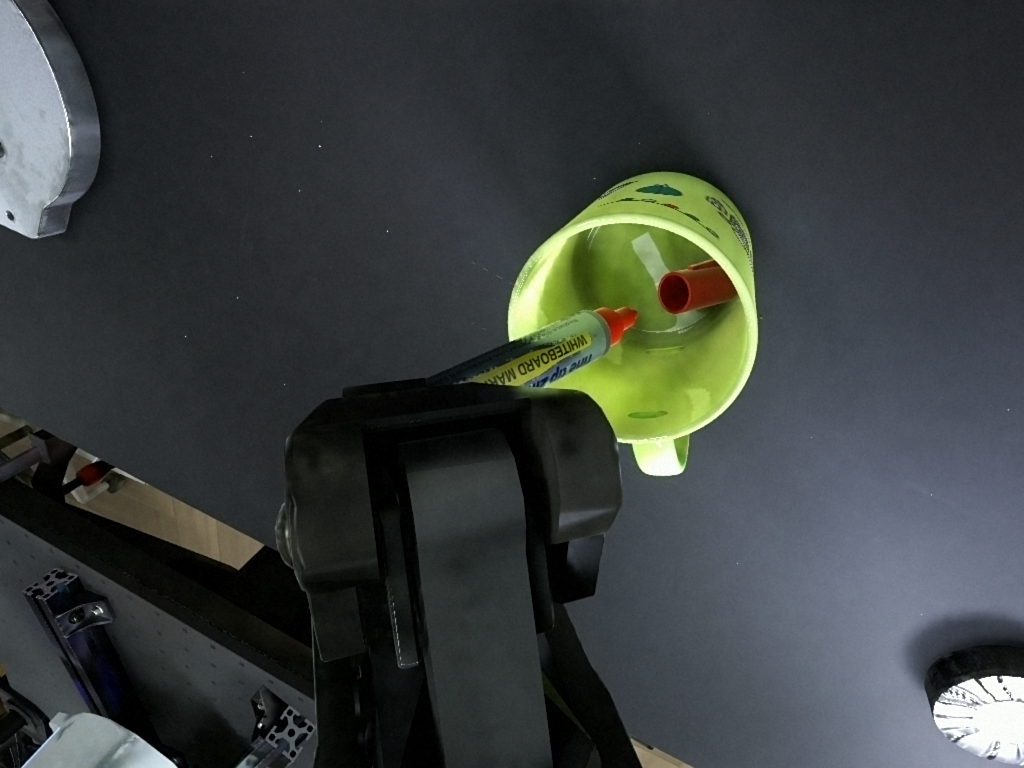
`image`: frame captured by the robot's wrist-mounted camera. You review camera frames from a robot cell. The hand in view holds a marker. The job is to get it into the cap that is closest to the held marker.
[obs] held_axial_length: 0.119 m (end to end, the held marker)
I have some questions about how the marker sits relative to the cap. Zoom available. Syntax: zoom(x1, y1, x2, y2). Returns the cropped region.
zoom(530, 160, 770, 400)
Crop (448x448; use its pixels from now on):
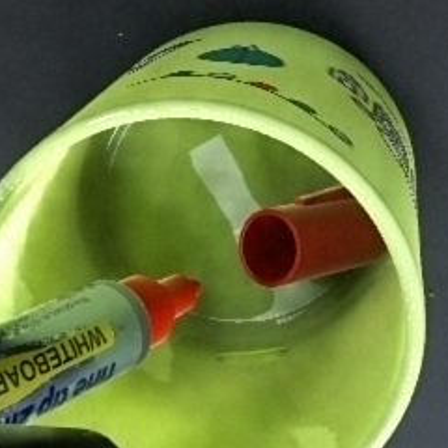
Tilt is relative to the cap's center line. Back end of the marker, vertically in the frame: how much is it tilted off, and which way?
9°, down
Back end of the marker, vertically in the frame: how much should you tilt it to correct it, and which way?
9°, up
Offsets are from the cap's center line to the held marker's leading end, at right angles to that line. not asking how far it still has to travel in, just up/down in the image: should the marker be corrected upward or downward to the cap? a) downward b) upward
b
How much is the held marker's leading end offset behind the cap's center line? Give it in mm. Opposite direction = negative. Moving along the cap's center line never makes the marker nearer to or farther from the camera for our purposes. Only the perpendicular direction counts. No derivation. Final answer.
-7.3
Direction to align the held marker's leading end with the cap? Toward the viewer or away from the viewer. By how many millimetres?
7.3 mm away
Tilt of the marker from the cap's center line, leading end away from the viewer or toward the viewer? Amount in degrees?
6° away
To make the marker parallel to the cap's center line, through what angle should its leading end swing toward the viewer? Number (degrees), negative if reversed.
6
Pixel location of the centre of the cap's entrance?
(268, 248)
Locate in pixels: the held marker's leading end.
(199, 283)
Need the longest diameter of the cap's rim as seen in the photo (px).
67
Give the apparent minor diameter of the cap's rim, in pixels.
53
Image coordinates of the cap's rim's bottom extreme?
(274, 282)
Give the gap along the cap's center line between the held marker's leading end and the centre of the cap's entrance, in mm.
30.5
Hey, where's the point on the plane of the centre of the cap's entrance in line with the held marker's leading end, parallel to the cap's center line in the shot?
(297, 262)
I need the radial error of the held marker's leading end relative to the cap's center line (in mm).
8.5
